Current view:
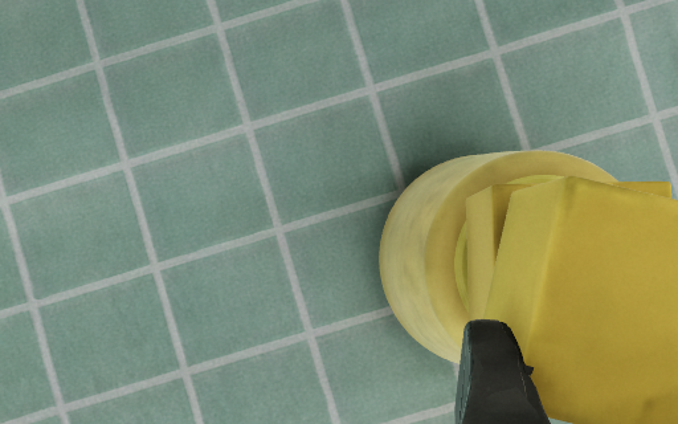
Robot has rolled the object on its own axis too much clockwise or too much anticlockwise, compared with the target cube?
clockwise
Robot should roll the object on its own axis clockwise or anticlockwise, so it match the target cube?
anticlockwise
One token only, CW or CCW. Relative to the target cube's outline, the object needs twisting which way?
CCW
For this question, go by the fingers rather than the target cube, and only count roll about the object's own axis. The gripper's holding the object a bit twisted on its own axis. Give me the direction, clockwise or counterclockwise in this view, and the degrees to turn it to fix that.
Counterclockwise, 12°
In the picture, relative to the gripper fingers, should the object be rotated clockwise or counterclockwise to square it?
It should be rotated counterclockwise.
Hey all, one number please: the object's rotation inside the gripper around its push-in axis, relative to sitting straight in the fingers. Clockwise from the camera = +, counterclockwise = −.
12°
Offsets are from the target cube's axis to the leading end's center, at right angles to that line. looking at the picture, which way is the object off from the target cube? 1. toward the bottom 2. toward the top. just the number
1
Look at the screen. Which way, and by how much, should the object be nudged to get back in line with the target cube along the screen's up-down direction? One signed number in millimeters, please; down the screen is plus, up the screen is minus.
-5.5 mm
